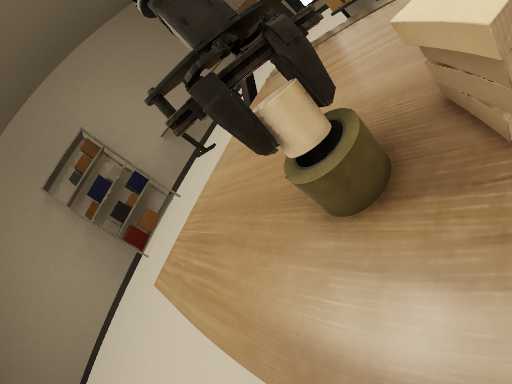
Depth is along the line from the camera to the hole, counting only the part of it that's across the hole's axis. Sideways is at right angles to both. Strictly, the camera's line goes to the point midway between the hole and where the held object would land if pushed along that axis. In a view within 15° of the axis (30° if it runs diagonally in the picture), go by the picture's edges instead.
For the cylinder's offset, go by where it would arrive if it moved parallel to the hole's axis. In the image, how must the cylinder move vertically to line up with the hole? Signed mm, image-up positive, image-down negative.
+3 mm
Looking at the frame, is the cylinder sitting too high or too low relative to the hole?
Too low
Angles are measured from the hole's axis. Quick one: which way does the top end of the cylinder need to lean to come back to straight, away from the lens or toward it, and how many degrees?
Toward the lens, 9°
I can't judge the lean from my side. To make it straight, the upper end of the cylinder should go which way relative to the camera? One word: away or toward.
toward
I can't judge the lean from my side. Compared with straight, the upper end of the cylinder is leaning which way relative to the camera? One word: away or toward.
away
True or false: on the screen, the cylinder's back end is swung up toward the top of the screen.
True
